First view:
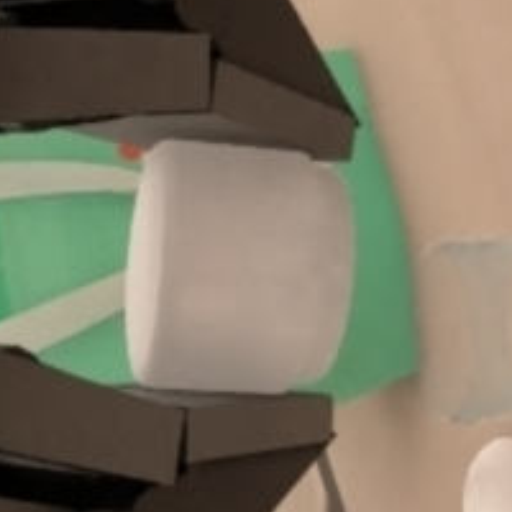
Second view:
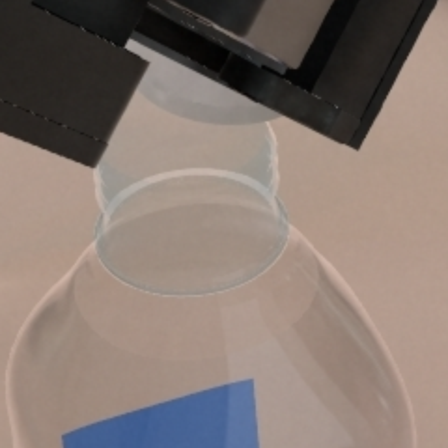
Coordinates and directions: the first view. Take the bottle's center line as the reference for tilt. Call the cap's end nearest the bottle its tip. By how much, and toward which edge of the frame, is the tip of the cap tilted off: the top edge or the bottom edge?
8° toward the bottom edge
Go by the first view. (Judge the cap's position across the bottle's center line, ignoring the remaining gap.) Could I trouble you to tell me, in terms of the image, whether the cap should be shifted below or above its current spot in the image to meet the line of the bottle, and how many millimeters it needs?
Below, 9.3 mm
